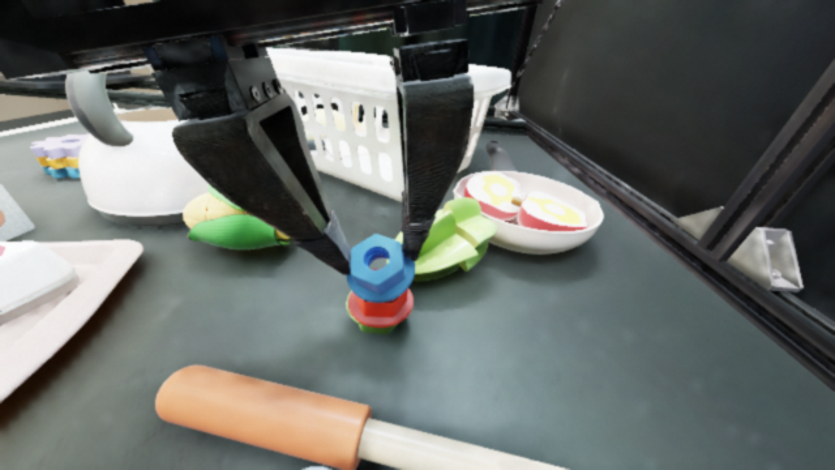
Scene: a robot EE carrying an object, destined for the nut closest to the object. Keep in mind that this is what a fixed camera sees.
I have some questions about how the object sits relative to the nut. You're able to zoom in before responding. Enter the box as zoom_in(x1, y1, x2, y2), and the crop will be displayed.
zoom_in(320, 190, 460, 330)
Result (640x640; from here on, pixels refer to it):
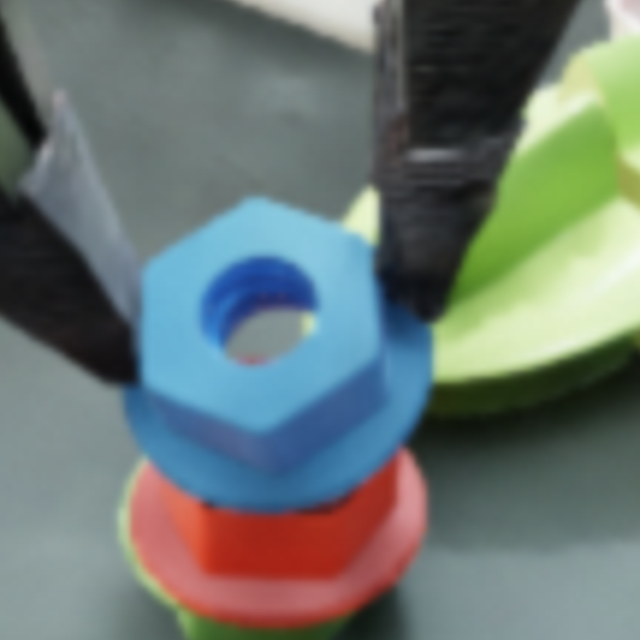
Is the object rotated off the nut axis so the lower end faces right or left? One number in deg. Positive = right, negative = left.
10
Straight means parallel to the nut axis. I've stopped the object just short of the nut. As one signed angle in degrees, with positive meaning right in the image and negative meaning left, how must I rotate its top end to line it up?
10°
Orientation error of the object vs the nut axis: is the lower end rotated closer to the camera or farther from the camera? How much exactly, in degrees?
23° farther
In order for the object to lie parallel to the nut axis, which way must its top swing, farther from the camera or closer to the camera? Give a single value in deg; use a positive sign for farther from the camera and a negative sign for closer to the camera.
23
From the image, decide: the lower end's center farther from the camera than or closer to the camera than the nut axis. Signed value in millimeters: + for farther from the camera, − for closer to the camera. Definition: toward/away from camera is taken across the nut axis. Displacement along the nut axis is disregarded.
3
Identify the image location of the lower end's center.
(279, 364)
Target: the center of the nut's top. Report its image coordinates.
(280, 427)
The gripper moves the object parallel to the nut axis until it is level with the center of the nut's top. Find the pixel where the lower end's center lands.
(279, 411)
